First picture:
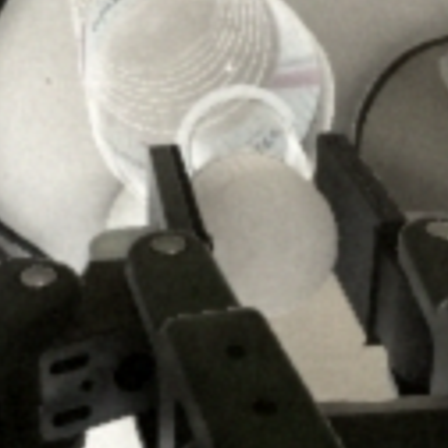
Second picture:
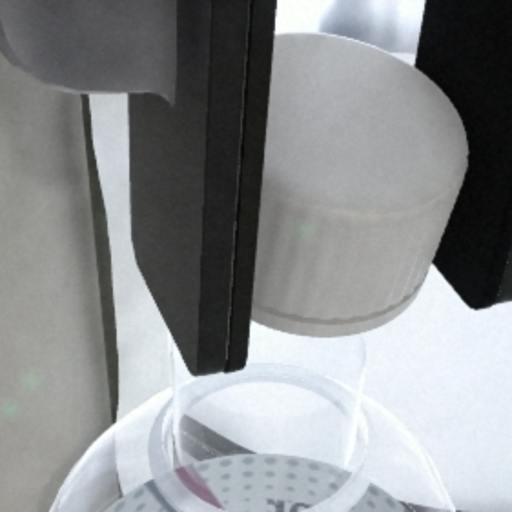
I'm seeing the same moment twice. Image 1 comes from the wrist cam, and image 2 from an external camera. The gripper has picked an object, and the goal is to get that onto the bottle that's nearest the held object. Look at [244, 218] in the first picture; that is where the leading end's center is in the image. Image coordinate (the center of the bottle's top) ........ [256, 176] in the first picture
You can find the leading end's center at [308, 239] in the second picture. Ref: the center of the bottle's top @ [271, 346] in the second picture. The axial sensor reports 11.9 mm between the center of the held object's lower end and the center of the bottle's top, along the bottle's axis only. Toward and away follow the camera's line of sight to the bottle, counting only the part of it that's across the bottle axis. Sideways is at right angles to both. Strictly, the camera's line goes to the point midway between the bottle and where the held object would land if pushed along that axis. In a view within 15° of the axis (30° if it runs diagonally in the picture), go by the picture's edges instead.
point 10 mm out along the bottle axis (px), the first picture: [268, 197]
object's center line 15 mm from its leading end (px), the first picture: [261, 240]
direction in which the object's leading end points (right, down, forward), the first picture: [-0.10, -0.07, 0.99]
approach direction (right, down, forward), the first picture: [-0.13, -0.26, 0.96]
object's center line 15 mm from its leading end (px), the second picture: [333, 137]
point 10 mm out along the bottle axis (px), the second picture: [274, 279]
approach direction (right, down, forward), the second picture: [-0.16, 0.72, 0.67]
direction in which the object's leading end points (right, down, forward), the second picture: [-0.28, 0.59, 0.76]
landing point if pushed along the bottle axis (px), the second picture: [302, 317]
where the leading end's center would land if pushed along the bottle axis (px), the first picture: [230, 193]

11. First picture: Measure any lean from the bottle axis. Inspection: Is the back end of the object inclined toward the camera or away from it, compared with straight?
The back end is inclined 11.1° toward the camera.

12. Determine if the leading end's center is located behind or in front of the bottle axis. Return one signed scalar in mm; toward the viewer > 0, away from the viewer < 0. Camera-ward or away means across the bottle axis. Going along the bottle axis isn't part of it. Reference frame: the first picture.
-1

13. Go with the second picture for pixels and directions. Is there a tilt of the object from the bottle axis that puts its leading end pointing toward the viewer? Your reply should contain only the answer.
no

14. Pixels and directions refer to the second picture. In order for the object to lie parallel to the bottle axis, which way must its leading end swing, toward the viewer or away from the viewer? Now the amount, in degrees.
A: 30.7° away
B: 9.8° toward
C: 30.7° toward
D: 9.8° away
B

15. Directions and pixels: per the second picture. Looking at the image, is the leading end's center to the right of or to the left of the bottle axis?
right

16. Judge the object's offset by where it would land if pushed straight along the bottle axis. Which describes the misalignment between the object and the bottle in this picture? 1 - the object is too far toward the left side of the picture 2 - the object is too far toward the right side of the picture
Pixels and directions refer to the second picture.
2
